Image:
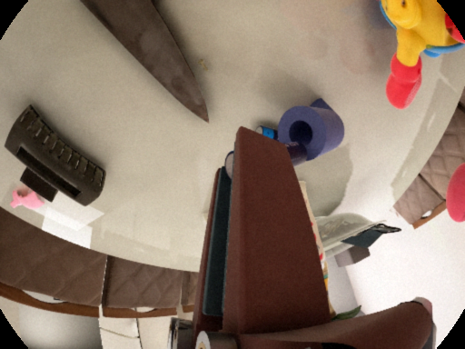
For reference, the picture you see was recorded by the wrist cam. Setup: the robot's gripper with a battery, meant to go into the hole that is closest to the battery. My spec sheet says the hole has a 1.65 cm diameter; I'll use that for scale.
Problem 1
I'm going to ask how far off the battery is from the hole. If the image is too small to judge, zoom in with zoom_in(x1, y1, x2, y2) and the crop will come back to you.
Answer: zoom_in(250, 90, 360, 200)
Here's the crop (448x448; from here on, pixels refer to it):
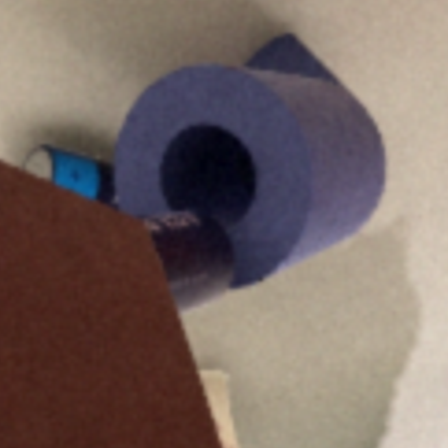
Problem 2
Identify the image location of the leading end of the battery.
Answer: (193, 258)
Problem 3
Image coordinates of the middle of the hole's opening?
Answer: (206, 178)
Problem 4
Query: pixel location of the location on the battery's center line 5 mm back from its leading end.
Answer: (176, 262)
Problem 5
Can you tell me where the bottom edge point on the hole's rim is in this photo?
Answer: (221, 231)
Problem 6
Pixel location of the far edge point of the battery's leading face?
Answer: (154, 267)
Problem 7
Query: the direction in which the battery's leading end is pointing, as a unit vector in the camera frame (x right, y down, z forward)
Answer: [0.76, -0.20, 0.62]
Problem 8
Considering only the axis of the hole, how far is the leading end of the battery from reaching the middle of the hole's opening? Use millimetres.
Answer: 7 mm
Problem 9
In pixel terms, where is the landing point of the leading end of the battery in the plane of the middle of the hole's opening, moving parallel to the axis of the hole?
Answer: (215, 251)
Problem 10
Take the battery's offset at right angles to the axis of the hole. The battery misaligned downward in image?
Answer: Yes
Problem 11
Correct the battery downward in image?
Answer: No
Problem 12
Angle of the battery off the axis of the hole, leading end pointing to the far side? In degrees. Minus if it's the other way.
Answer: -1
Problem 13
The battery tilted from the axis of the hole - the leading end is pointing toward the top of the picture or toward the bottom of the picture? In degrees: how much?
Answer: down, 3 degrees
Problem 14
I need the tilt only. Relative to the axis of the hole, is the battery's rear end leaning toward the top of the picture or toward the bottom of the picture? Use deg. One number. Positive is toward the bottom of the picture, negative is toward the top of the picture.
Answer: -3
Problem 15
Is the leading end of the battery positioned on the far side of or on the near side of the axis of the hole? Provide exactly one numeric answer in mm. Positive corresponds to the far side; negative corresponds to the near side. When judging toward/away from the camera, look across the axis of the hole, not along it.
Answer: 2
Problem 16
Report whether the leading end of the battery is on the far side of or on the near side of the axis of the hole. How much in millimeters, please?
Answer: far side, 2 mm
